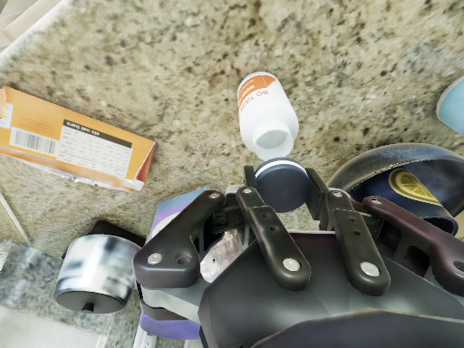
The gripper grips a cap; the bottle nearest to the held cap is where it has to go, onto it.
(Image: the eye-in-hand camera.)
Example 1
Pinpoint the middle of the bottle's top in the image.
(273, 146)
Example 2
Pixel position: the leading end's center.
(279, 180)
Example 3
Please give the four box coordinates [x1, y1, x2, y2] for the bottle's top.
[254, 129, 293, 161]
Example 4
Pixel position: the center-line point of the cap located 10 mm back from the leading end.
(281, 188)
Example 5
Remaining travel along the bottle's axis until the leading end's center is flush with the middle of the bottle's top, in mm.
28.5 mm
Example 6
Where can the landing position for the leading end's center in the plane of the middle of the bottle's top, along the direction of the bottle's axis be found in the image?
(272, 156)
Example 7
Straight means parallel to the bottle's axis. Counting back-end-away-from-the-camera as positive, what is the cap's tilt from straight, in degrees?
-10 degrees
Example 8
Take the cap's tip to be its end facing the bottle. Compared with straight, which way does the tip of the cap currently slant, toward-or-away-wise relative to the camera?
Away from the camera
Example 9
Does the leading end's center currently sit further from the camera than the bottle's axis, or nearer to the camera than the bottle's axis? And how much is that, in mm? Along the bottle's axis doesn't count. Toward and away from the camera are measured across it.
further, 10.2 mm
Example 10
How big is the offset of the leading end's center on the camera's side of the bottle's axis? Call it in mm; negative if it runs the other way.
-10.2
